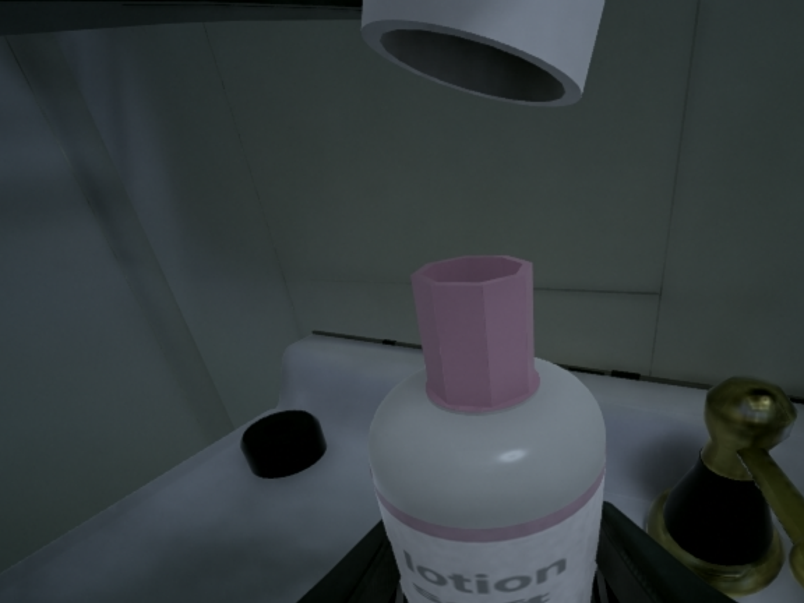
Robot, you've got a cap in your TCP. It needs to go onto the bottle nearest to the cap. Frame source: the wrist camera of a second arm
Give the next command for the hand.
Swing the cap's tail end 16° left and 5° towards the camera, pivoting on its bottom. Move the cap 3 mm left and 8 mm away from the camera. Then push it straight on.
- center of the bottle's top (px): [471, 268]
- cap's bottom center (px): [475, 71]
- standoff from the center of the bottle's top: 23 mm
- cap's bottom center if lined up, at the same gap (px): [454, 82]
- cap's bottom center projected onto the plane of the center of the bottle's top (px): [490, 282]
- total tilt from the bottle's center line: 17°
